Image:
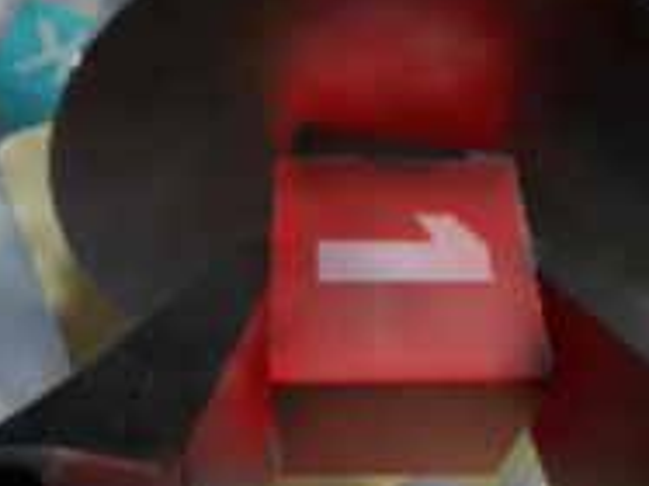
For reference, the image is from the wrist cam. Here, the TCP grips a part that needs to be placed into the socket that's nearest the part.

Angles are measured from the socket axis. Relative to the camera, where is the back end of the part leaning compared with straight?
Away from the camera

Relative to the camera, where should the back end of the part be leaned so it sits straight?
Toward the camera

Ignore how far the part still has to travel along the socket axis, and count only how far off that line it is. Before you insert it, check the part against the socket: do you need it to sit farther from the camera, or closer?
Farther

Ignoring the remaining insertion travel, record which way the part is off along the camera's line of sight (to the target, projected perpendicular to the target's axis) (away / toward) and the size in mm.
Toward, 2.7 mm

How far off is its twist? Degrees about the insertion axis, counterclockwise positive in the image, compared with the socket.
+11

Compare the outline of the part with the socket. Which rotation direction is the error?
Counterclockwise
